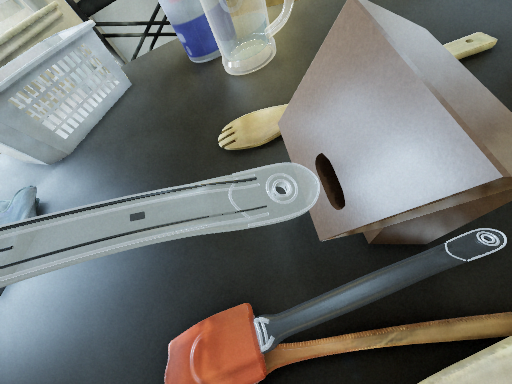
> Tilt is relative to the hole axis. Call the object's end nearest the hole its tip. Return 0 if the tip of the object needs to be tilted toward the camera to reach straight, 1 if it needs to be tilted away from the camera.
1
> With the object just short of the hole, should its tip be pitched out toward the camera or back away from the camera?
Back away from the camera
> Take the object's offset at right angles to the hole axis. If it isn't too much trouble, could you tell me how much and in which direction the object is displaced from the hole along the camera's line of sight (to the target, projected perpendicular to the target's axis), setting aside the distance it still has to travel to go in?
1 mm away from the camera
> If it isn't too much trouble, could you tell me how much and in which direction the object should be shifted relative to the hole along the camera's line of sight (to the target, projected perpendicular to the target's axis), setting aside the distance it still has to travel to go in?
1 mm toward the camera
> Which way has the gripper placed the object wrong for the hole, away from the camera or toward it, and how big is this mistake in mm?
Away from the camera, 1 mm.
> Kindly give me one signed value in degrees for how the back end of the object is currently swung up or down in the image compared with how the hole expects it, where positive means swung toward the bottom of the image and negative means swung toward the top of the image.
+9°
